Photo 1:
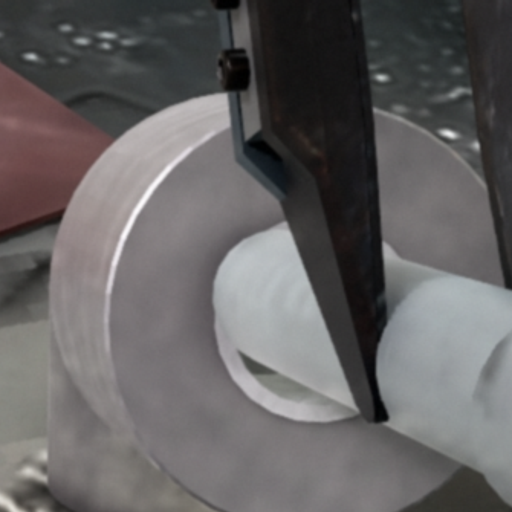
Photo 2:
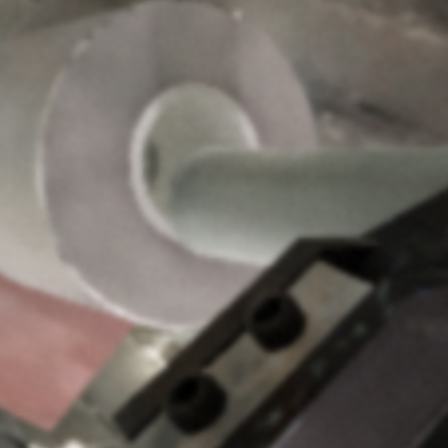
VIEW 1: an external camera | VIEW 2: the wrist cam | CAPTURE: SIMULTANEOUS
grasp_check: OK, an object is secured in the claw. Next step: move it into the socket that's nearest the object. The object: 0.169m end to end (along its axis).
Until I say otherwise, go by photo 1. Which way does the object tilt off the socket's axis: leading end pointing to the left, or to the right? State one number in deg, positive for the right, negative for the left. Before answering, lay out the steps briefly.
Leading end at [282, 297]
50 mm back along its center line: [376, 332]
If it were straight, that would be at [370, 333]
The difference has a component of 6.1 px to the right
At about 7.34 px/mm, that's 6.1 / 7.34 = 0.8 mm
Its back end leans asin(0.8 / 50) = 1° that way, so its leading end points to the left
Answer: -1

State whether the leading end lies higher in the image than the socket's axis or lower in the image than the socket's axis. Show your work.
Leading end at [282, 297], socket at [319, 319]
Gap along the axis ≈ 2.2 mm
Pushed straight in, it lands at [279, 295]
Its miss has a component of 24.9 px toward the top of the picture
Scale that way ≈ 6.62 px/mm
Offset = 24.9 / 6.62 = 3.8 mm
Answer: higher

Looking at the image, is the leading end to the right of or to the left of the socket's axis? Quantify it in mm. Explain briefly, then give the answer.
Leading end at [282, 297], socket at [319, 319]
Gap along the axis ≈ 2.2 mm
Pushed straight in, it lands at [279, 295]
Its miss has a component of 40.8 px to the left
Scale that way ≈ 6.47 px/mm
Offset = 40.8 / 6.47 = 6.3 mm
Answer: left, 6.3 mm
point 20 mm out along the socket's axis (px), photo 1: [353, 333]
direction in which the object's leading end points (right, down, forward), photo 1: [-0.24, -0.10, 0.96]
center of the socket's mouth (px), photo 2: [199, 164]
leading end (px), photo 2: [208, 201]
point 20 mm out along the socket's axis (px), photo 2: [261, 166]
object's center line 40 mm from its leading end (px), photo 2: [348, 211]
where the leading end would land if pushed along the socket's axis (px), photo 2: [202, 201]

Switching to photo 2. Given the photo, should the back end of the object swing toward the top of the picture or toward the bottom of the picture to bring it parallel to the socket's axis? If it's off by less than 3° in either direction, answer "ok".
ok

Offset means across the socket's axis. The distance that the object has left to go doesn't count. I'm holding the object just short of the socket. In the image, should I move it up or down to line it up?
up

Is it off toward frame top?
No
